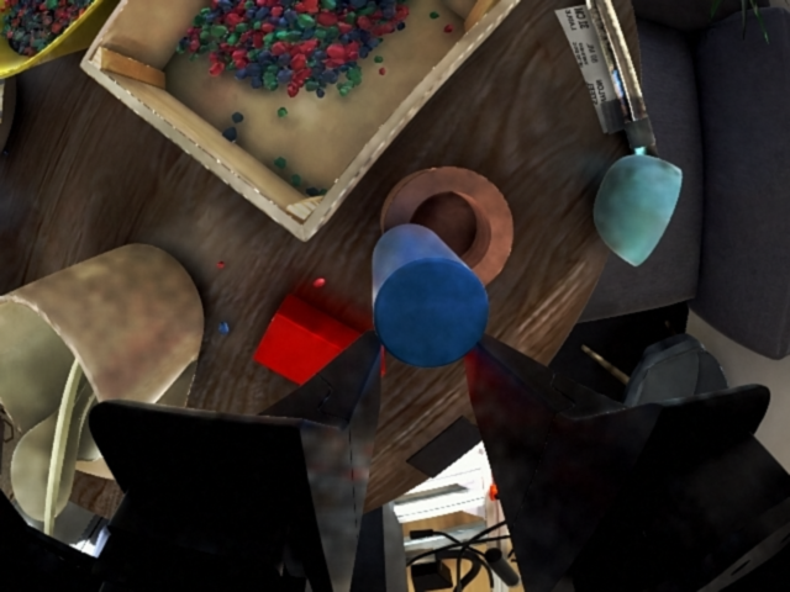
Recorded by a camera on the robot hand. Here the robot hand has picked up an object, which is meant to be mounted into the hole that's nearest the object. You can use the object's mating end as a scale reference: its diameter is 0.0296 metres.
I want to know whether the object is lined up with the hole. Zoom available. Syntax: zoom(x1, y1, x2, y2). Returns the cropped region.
zoom(250, 150, 500, 400)
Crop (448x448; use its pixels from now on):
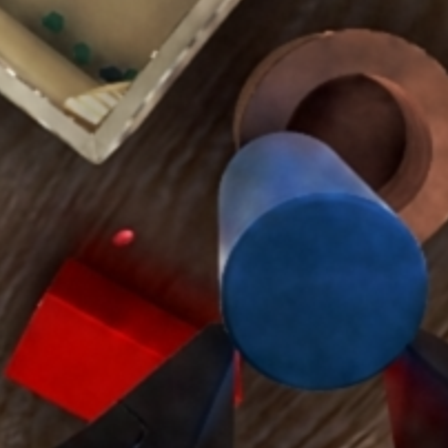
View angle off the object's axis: 14°
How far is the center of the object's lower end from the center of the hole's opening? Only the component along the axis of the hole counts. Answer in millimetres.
Hard to tell from nearly end-on: roughly 0 to 6 mm. A side view would help.
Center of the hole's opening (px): (359, 151)
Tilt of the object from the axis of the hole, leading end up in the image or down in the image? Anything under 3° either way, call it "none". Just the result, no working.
none
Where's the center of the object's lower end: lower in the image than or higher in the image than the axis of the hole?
Lower
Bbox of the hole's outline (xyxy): [282, 74, 432, 225]
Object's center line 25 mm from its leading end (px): (298, 228)
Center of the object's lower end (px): (285, 197)
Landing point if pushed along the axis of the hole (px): (284, 194)
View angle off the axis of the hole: 14°
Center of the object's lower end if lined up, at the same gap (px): (362, 153)
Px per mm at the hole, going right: 4.3
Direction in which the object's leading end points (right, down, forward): [-0.06, -0.32, 0.95]
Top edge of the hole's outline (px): (360, 73)
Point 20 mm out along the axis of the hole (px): (378, 166)
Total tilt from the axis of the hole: 1°
